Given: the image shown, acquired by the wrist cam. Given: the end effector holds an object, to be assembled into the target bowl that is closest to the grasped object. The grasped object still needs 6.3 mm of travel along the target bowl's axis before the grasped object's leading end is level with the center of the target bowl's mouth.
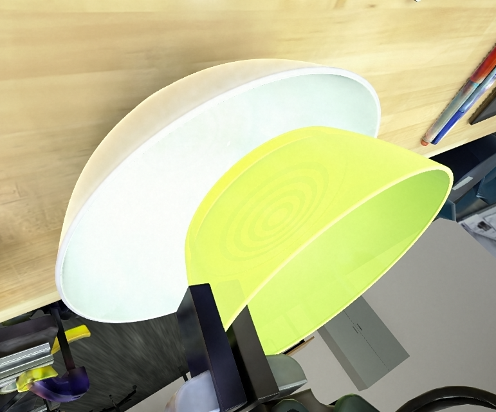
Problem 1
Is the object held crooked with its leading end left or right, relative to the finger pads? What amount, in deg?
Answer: left, 13 degrees
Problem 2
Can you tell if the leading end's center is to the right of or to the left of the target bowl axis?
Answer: right
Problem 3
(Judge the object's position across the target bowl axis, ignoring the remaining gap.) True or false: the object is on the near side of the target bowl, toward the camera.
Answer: True
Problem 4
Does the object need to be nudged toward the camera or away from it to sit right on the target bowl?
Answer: Away from it
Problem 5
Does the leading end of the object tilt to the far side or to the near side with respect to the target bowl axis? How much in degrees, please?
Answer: far side, 5 degrees
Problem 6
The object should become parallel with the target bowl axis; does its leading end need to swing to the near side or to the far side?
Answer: near side
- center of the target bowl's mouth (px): (240, 223)
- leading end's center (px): (268, 206)
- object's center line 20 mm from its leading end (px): (294, 236)
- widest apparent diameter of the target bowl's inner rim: 361 px
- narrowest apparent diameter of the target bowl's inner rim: 164 px
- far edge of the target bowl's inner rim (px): (272, 259)
